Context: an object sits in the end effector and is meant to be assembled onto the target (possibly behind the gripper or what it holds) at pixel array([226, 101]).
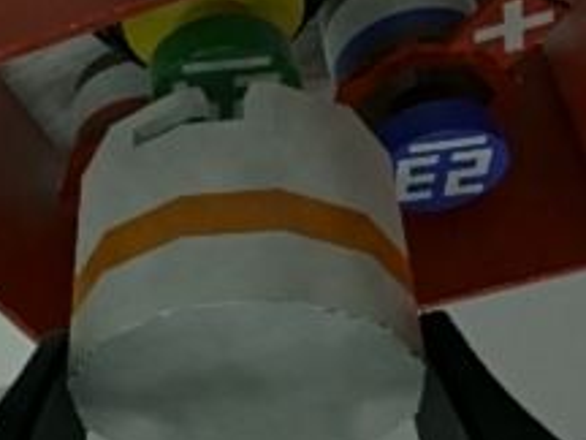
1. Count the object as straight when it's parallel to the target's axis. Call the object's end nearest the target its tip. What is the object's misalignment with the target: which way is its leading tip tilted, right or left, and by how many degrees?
Right, 4.4 degrees

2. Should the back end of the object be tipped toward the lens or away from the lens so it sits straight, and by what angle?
Away from the lens, 3.9°

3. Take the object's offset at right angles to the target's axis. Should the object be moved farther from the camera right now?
No

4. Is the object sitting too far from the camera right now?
Yes

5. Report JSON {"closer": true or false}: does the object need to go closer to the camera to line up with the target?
{"closer": true}
